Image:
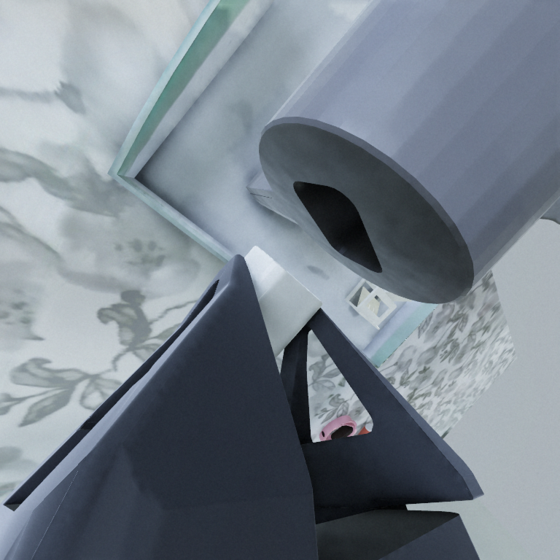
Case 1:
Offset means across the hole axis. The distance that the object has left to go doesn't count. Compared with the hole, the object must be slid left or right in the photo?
Right
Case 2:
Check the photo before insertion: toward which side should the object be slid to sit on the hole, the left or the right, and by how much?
The right, 3.0 mm
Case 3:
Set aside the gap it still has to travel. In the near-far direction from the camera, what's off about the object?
It's too far from the camera.
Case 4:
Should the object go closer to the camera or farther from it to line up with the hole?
Closer
